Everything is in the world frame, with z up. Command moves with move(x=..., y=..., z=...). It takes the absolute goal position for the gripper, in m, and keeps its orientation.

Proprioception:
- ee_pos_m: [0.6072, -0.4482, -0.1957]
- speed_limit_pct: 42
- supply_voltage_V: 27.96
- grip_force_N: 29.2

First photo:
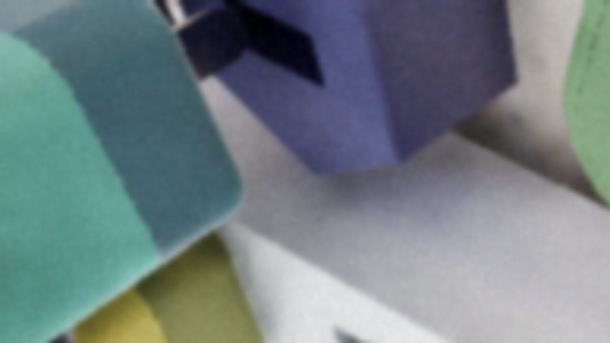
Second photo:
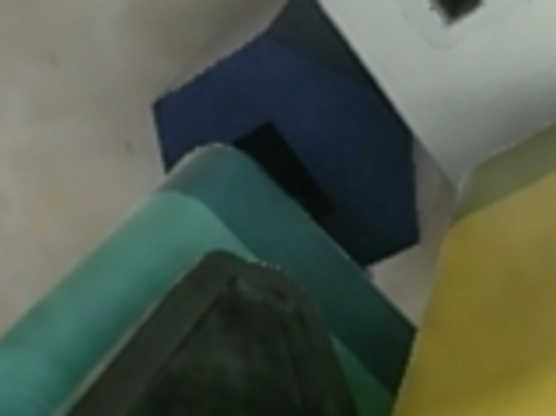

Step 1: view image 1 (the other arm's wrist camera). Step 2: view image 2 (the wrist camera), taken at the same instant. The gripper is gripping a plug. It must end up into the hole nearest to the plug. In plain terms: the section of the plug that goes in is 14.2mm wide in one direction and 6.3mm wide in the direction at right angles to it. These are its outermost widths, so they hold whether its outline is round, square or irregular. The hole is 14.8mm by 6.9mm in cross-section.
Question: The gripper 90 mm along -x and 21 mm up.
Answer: move(x=0.5172, y=-0.4482, z=-0.1747)

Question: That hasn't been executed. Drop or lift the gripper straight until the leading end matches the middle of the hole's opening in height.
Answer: move(x=0.6072, y=-0.4482, z=-0.1971)
